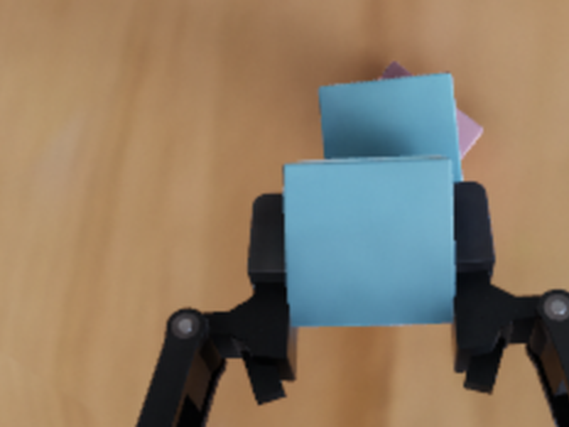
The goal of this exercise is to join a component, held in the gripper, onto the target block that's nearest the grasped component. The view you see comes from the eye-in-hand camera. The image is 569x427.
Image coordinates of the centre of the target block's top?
x=390, y=146
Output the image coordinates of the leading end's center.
x=373, y=226
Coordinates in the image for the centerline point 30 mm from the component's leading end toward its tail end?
x=369, y=245
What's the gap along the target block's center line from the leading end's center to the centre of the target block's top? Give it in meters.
Hard to tell from nearly end-on: probably 0.000 to 0.017 m. A look from the side would help.
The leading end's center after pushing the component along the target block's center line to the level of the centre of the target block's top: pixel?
x=375, y=224
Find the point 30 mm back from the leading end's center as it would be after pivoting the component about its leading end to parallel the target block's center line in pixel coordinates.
x=357, y=244
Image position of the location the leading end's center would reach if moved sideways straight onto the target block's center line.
x=389, y=146
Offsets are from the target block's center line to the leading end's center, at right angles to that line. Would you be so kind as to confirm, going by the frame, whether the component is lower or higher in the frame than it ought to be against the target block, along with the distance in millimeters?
Lower, 17 mm
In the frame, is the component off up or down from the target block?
down
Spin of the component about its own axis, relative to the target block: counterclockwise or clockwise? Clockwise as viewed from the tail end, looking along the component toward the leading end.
Clockwise
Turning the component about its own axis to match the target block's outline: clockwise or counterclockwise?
Counterclockwise
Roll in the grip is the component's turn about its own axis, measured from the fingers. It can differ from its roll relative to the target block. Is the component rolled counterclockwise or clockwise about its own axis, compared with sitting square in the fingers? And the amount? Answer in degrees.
Clockwise, 1 degree
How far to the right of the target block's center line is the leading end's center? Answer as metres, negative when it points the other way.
-0.003
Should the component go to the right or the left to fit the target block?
It should go to the right.
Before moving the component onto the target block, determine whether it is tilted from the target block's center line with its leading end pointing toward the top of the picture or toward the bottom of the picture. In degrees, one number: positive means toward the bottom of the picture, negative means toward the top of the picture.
0
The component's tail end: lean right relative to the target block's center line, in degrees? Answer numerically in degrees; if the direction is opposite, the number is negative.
4
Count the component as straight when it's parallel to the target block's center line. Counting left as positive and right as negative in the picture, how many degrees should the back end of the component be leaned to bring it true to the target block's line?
4°
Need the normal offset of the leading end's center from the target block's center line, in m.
0.018 m
